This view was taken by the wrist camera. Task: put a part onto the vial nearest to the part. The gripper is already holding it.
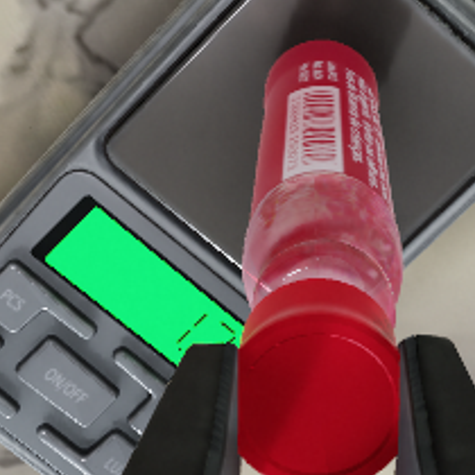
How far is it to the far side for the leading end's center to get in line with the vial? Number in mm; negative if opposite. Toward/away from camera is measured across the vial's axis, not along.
-0.3

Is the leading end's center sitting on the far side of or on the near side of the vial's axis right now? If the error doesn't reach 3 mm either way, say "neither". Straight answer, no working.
neither

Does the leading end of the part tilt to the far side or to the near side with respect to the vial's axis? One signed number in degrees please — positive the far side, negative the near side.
+4
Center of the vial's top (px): (323, 322)
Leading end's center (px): (318, 348)
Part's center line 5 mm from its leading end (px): (318, 379)
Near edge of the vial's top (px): (323, 255)
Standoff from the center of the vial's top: 3.9 mm
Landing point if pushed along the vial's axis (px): (318, 324)
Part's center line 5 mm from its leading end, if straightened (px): (318, 382)
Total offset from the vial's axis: 0.6 mm
